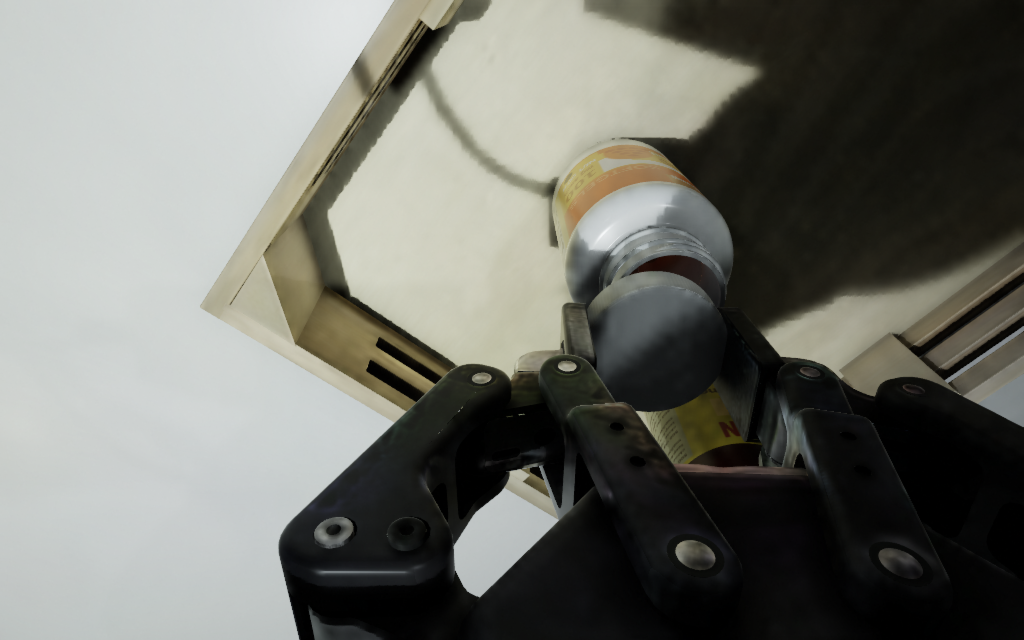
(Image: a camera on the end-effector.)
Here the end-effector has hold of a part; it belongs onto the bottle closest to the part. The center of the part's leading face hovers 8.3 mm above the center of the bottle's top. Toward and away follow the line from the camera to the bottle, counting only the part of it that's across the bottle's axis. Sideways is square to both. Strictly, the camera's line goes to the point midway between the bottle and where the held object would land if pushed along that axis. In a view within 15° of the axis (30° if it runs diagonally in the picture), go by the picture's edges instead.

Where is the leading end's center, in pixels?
[648, 334]

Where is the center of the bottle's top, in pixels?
[667, 303]

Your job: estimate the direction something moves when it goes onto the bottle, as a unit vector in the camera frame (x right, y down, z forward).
[0.00, -0.49, 0.87]

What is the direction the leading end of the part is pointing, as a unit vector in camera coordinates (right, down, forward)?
[0.02, -0.44, 0.90]

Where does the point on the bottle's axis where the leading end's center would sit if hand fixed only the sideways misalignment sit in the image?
[674, 317]

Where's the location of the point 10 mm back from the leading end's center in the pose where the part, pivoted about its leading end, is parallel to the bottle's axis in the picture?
[655, 353]

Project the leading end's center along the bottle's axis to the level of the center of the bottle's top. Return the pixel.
[642, 320]

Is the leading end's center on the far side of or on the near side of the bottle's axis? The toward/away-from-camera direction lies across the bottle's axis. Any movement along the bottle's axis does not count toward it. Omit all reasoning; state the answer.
Far side

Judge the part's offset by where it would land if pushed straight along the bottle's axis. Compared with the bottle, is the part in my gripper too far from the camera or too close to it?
It's too far from the camera.

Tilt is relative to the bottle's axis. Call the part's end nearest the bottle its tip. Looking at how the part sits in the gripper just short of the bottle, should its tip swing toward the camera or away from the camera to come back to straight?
Its tip should swing 3° toward the camera.
